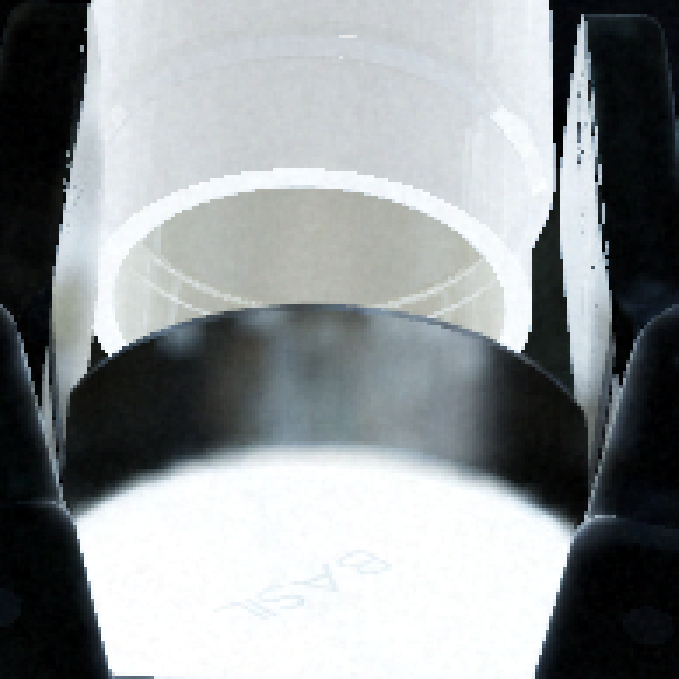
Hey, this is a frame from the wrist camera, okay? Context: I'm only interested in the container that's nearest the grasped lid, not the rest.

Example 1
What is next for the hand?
Swing the grasped lid's tail end 2° toward the viewer, pivoting on its leading end. Shift the grasped lid 1.8 mm to the left and 4.6 mm away from the viewer. Then slide it straight on.

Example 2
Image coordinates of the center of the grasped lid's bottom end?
(325, 457)

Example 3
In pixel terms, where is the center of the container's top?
(309, 314)

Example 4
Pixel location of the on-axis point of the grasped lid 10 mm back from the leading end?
(321, 566)

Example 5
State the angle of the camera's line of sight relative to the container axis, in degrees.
53

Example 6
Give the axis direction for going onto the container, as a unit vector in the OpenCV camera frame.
[0.03, -0.83, 0.55]

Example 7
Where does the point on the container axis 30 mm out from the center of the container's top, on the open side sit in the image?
(294, 615)

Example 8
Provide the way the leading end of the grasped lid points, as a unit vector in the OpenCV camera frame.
[0.02, -0.86, 0.52]

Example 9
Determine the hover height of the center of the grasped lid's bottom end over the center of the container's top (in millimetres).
17.9

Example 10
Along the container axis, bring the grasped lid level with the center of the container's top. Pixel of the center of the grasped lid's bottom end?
(332, 282)

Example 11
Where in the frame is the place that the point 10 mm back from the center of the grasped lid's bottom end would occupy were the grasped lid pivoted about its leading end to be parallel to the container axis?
(320, 563)
